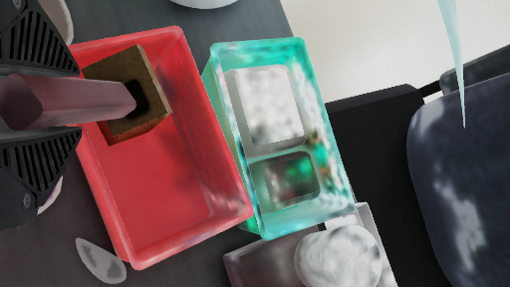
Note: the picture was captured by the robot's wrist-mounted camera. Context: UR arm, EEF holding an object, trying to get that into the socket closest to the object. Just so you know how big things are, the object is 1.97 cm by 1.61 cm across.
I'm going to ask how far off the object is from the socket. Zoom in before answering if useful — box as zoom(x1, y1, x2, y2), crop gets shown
zoom(60, 50, 190, 180)
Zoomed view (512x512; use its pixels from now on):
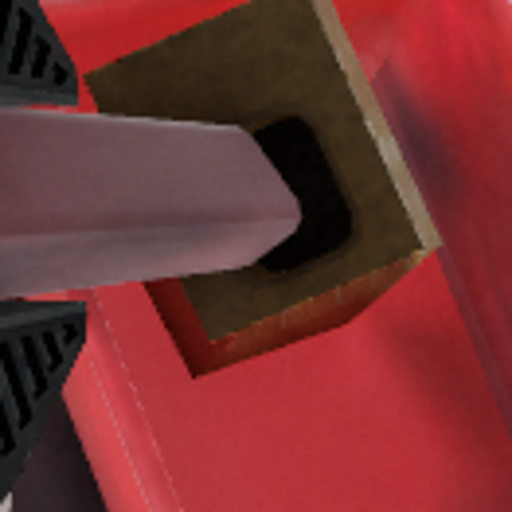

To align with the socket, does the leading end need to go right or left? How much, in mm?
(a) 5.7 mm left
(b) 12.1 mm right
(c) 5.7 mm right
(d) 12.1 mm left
c

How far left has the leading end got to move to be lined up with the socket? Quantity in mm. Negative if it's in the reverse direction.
-5.7

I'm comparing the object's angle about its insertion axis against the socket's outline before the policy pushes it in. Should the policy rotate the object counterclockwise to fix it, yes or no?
No.

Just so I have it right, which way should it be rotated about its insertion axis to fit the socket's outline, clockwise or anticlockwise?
Clockwise
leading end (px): [234, 197]
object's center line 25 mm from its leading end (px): [173, 199]
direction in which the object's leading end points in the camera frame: [0.07, -0.10, 0.99]

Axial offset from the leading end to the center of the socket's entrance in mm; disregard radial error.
Can't tell exactly from nearly end-on: roughly 0 to 11 mm. A side view would help.
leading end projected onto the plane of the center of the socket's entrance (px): [238, 197]
